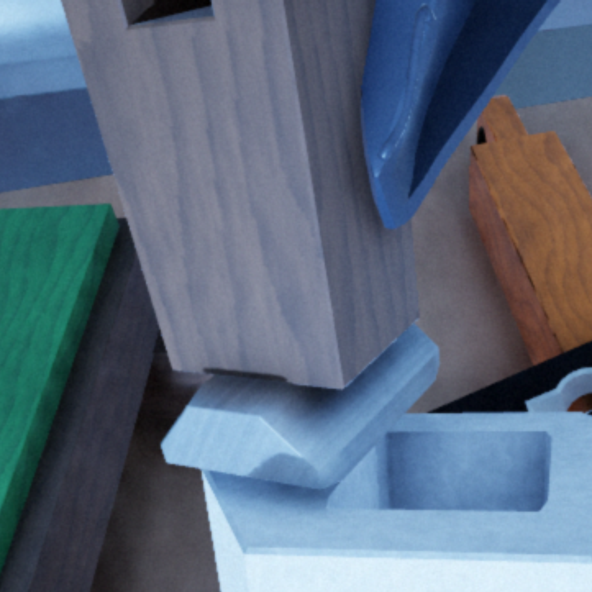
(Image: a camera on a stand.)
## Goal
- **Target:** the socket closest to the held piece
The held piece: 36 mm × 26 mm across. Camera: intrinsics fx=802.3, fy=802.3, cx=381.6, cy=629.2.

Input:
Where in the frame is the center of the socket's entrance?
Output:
x=449, y=465
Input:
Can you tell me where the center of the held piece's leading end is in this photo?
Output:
x=311, y=416
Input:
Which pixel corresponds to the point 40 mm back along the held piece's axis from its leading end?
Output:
x=247, y=80
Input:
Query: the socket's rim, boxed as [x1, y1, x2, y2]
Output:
[319, 431, 552, 511]
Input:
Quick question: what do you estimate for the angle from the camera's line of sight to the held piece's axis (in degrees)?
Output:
64.2°
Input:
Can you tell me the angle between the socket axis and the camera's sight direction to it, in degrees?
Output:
73.8°
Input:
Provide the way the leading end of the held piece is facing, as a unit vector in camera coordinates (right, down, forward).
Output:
[0.12, 0.74, 0.66]
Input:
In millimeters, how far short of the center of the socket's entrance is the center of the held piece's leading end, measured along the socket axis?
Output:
6.5 mm
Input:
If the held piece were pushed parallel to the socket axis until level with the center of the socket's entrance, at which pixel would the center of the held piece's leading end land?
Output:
x=316, y=461
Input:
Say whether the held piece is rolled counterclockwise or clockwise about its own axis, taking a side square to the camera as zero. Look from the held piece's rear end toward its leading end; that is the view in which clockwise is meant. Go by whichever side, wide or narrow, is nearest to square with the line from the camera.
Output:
clockwise
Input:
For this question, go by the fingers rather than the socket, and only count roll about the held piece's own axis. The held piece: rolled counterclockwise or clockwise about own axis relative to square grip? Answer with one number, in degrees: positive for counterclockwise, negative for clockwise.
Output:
-13.4
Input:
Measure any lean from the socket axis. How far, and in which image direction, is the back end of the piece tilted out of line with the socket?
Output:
3.9° to the left
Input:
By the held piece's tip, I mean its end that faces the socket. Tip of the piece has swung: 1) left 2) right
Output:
2
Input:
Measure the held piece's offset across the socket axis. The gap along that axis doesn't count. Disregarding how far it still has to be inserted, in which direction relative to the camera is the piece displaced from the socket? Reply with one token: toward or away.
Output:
away
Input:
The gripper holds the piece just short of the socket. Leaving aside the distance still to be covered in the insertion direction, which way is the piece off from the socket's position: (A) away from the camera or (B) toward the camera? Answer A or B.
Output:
A
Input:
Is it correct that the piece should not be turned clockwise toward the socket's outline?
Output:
Yes
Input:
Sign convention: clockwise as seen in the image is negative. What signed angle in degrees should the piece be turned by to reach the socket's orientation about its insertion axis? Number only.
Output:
16.4
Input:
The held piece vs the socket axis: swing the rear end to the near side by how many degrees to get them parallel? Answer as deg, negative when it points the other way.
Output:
-13.9
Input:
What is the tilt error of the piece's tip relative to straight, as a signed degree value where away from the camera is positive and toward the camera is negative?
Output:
+13.9°
